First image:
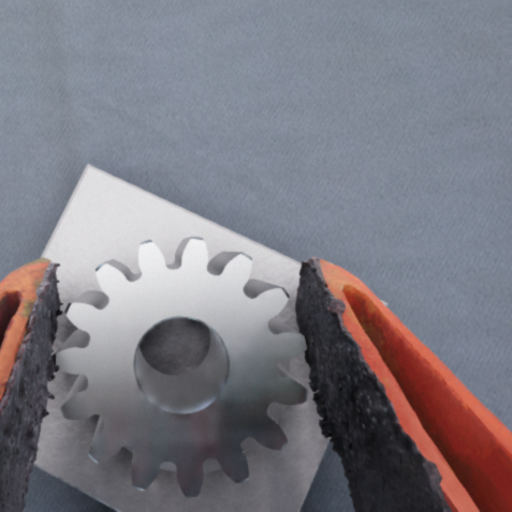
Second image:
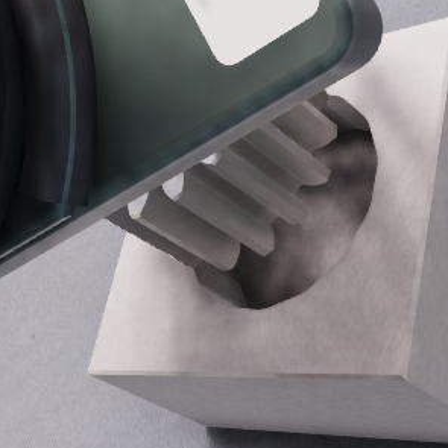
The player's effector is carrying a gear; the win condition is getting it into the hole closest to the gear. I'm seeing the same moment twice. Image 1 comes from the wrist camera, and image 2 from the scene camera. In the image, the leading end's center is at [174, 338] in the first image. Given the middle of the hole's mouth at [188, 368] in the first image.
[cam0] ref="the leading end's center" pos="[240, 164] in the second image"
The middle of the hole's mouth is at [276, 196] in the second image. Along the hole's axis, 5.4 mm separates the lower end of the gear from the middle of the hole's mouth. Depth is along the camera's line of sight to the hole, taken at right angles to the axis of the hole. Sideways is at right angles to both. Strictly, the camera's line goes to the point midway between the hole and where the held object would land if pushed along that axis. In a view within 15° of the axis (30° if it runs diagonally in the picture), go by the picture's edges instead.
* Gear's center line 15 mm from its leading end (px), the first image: [178, 352]
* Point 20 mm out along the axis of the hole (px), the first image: [190, 385]
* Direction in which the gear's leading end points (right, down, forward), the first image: [0.02, 0.08, 1.00]
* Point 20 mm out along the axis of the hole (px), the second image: [204, 148]
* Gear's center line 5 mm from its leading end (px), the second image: [224, 153]
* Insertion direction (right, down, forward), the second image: [0.68, 0.46, 0.58]
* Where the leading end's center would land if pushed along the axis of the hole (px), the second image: [258, 177]
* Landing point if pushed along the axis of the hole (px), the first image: [174, 336]
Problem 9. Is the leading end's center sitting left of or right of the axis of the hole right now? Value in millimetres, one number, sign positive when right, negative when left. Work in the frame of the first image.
-3.0
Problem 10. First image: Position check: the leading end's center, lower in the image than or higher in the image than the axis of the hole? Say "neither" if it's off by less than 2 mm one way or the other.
Higher
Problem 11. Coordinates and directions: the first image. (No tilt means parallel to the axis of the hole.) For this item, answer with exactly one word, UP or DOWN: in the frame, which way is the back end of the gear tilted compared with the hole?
DOWN
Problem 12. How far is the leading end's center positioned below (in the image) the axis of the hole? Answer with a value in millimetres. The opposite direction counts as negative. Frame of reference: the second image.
-1.1
